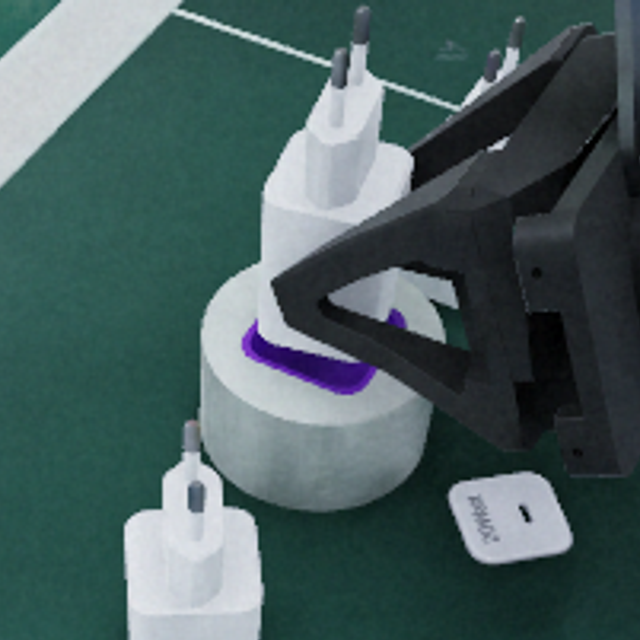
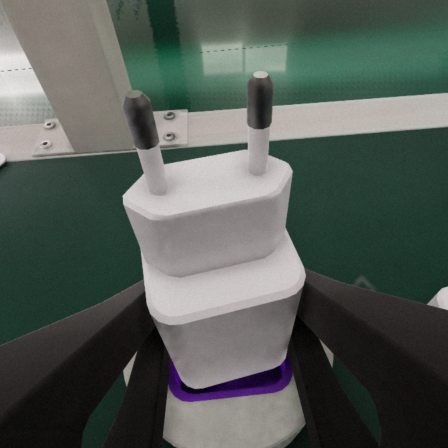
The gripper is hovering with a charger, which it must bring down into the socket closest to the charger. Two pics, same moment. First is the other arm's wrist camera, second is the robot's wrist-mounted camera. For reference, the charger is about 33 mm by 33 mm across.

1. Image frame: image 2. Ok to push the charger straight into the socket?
Not yet. Twist the charger 9° clockwise, as seen from its back end. Then guide it straight in.
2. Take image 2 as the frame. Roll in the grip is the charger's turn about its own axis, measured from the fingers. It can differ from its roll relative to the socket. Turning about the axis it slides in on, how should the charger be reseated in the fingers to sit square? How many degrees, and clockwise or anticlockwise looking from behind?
10 degrees clockwise
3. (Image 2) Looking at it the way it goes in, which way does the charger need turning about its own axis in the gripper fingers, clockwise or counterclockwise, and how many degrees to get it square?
10° clockwise
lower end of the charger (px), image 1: (326, 315)
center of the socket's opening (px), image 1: (323, 333)
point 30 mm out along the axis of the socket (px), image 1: (334, 244)
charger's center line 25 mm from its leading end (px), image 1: (333, 238)
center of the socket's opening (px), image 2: (227, 334)
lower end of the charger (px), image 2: (225, 327)
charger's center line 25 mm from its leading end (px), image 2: (220, 286)
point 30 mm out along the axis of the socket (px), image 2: (222, 291)
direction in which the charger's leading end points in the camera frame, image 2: [0.02, 0.63, 0.78]
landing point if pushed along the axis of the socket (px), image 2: (226, 335)
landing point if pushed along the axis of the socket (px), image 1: (324, 334)
